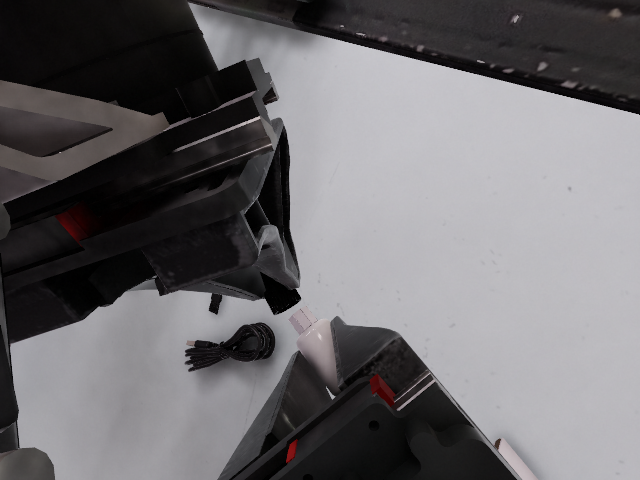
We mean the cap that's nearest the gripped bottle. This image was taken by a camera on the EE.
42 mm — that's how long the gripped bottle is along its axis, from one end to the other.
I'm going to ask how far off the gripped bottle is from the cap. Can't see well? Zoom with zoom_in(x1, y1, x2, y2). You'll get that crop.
zoom_in(240, 250, 370, 380)
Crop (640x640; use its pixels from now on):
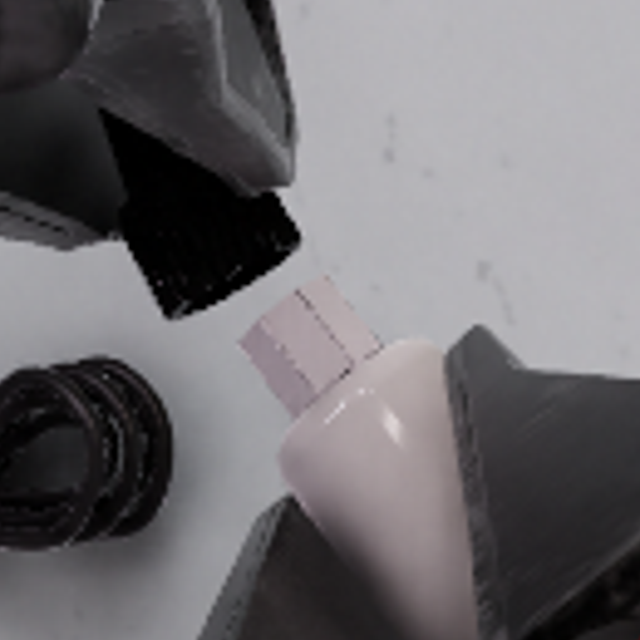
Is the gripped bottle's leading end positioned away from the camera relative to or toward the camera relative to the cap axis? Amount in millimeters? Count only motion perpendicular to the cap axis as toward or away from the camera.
Unclear from this view: probably between 9.0 mm toward and 7.0 mm away. A closer look or another angle would help.
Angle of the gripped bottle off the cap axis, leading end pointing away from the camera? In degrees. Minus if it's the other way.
5
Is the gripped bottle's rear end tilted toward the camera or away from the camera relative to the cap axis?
Toward
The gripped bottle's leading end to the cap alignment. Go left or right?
Left
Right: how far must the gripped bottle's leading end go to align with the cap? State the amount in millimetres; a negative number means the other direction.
-2.7
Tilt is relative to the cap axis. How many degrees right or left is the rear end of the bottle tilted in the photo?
8° right.
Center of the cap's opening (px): (236, 281)
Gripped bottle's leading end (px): (284, 311)
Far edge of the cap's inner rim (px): (241, 288)
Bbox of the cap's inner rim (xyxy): [178, 247, 294, 316]
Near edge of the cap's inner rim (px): (232, 274)
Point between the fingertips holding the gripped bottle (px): (476, 519)
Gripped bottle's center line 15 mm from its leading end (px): (376, 431)
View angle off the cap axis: 83°
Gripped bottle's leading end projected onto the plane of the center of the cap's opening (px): (259, 268)
